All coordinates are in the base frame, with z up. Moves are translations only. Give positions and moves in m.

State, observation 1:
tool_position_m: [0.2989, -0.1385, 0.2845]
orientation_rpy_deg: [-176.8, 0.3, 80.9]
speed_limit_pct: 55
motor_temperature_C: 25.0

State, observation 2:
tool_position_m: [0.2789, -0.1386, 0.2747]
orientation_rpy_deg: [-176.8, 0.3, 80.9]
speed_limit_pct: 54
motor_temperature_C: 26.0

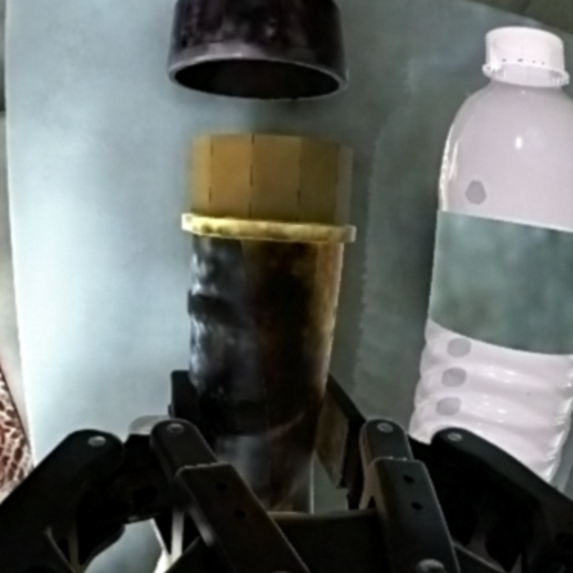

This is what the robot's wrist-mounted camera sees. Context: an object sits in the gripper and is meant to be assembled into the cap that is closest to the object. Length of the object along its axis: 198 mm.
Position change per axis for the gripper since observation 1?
[-0.0200, -0.0001, -0.0098]
